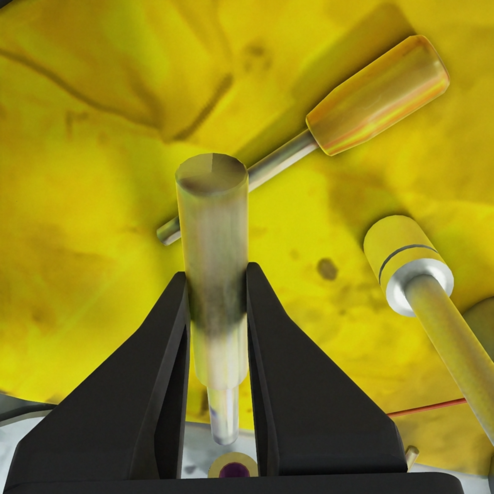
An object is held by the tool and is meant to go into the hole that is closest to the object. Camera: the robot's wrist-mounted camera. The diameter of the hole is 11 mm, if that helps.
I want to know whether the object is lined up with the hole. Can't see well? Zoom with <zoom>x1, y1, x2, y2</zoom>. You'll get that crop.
<zoom>150, 304, 340, 494</zoom>
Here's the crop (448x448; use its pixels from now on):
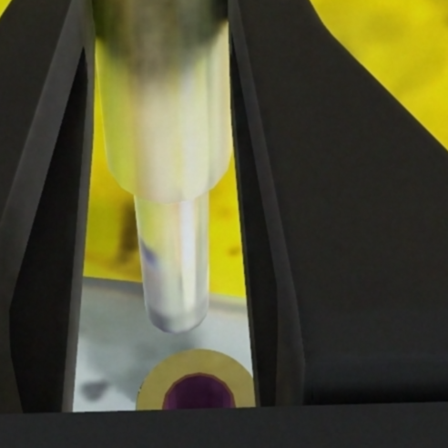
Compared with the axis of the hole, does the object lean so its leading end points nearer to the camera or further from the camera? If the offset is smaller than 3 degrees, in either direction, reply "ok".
ok
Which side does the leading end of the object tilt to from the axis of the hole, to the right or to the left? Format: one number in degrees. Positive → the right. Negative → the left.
1
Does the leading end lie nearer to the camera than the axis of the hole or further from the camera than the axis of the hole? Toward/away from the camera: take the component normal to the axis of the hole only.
Further
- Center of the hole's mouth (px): (199, 407)
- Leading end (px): (177, 306)
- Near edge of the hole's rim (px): (199, 441)
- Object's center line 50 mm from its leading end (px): (167, 108)
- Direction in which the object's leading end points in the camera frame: [0.00, 0.74, 0.67]
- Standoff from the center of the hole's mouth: 22.3 mm
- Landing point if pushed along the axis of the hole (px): (179, 373)
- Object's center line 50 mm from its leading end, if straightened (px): (171, 115)
